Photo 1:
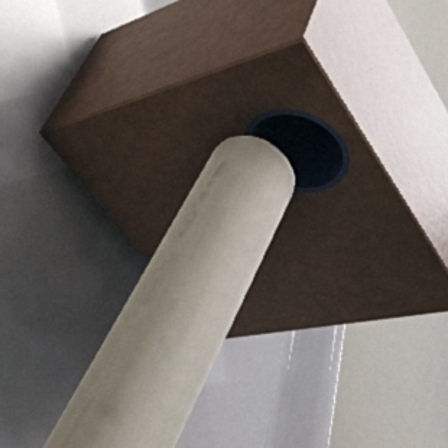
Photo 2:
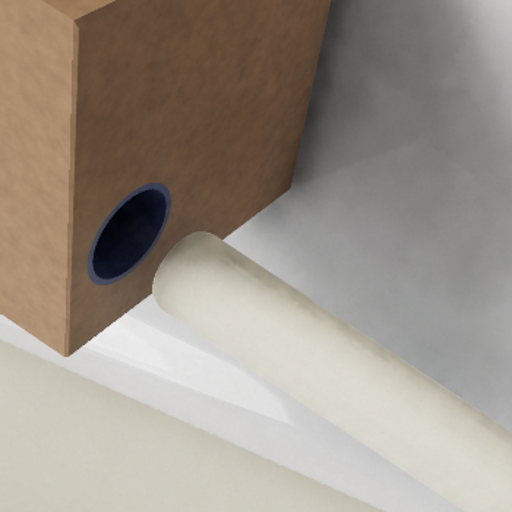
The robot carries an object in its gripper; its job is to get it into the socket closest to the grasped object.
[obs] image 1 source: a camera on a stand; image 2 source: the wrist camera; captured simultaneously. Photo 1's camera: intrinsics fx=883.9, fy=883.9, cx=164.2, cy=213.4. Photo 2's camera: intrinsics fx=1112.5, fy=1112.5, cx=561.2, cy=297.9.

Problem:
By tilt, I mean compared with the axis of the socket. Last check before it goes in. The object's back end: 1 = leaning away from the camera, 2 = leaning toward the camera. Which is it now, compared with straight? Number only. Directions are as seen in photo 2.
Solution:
1

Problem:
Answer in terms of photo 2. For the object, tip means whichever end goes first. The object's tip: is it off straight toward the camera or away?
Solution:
Toward, by 4.5°.

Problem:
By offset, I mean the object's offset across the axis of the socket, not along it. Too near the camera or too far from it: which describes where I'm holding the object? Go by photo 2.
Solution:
Too far from it.

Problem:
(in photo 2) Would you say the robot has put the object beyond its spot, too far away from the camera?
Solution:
Yes
